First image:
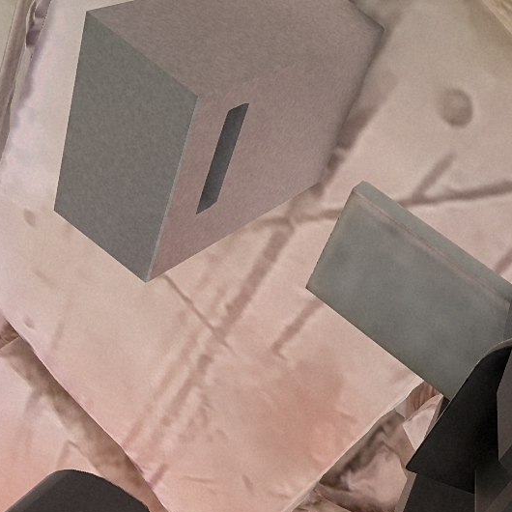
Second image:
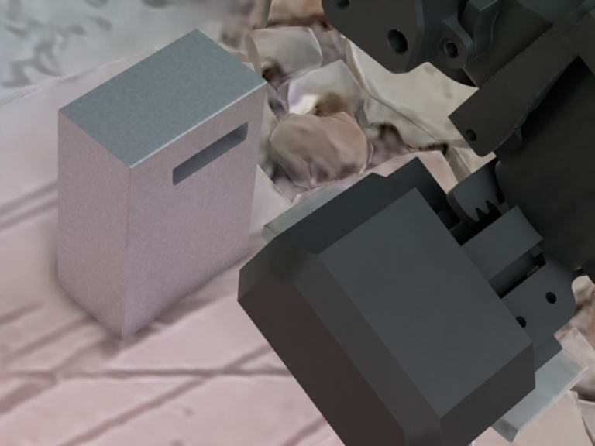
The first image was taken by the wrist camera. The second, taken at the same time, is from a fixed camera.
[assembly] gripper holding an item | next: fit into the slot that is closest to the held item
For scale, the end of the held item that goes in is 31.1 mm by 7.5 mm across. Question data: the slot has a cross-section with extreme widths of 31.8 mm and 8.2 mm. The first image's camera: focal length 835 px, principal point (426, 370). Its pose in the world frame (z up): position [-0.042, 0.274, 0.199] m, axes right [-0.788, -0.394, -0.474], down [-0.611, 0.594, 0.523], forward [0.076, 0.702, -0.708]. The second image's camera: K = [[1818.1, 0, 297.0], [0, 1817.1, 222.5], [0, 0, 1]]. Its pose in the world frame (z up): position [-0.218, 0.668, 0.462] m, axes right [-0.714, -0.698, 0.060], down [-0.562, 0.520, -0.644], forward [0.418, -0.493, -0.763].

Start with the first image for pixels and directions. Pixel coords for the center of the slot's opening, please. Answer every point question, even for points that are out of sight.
(221, 160)
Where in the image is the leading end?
(333, 234)
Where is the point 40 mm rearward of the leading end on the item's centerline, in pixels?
(470, 335)
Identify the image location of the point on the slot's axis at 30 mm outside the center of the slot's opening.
(318, 235)
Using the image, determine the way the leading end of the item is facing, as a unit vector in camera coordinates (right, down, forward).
[-0.80, -0.60, 0.08]
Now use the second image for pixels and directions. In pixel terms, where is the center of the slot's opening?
(210, 153)
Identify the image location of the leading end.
(296, 208)
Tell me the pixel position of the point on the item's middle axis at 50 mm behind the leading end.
(423, 306)
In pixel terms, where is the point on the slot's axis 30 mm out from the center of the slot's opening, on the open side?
(280, 208)
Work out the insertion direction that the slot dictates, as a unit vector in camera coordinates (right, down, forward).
[-0.71, -0.56, 0.42]
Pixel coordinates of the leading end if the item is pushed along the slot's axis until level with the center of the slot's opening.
(218, 147)
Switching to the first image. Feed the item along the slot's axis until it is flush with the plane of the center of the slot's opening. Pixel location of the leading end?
(223, 150)
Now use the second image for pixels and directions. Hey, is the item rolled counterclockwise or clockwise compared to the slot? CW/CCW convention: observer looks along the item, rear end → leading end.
Clockwise
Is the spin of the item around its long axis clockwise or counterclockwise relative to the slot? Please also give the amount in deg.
Clockwise, 3.5°
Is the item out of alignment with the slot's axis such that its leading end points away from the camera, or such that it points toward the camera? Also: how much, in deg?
Toward, 1.1°
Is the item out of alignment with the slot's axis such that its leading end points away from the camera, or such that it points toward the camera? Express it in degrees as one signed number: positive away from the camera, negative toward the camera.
-1.1
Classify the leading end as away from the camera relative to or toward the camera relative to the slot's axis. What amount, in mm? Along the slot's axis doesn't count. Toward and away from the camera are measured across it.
Away, 1.6 mm
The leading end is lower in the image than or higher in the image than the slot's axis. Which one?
Higher
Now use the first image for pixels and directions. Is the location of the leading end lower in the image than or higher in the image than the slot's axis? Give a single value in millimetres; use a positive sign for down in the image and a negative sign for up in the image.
-2.3
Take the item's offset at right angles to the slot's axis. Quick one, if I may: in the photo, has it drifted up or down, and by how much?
Up, 2.3 mm
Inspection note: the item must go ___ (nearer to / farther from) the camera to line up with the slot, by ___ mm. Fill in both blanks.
Farther from, 2.4 mm
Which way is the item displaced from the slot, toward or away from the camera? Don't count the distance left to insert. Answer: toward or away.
toward
